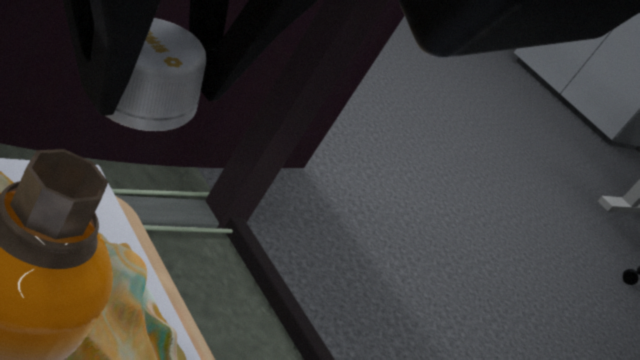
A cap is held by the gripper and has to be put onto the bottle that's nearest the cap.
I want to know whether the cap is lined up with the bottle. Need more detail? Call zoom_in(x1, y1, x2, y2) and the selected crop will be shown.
zoom_in(0, 0, 320, 320)
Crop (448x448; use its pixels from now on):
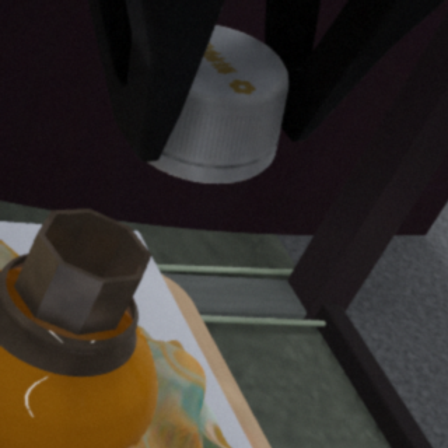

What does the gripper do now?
Tilt the cap's top 13° right and 8° away from the camera, pivoting on its bottom. Move the cap 9.9 mm left and 1.0 mm away from the camera. Then slide it straight on.

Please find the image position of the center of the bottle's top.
(96, 244)

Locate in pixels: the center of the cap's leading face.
(201, 137)

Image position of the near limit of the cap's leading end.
(185, 180)

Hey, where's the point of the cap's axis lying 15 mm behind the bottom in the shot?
(212, 77)

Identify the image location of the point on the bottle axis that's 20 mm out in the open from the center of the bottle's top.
(129, 175)

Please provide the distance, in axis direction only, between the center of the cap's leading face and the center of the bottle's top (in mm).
36.6 mm

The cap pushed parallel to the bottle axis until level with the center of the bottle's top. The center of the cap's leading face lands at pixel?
(137, 265)

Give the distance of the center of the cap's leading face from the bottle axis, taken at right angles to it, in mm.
10.0 mm
